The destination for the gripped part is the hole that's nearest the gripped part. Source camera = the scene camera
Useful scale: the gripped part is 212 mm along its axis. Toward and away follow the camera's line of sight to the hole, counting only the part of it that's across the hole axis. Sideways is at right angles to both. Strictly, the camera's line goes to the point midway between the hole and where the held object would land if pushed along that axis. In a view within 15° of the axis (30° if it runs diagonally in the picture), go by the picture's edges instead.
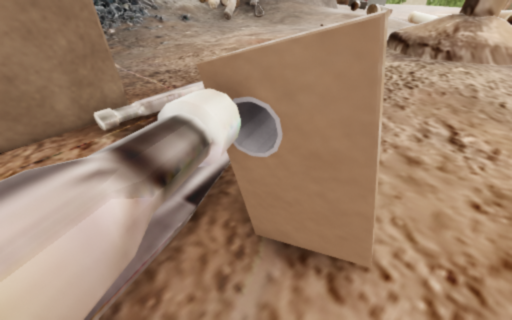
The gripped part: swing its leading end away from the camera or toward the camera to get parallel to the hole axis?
toward

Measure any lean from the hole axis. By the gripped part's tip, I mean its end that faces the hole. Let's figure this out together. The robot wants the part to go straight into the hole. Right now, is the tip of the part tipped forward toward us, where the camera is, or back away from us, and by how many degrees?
Back away from us, 13 degrees.
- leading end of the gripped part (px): (214, 117)
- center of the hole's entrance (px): (251, 129)
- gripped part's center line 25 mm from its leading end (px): (169, 151)
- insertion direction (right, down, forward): [0.47, -0.53, 0.71]
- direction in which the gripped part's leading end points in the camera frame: [0.26, -0.49, 0.83]
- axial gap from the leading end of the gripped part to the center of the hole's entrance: 12.4 mm
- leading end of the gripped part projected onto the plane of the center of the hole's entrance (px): (234, 105)
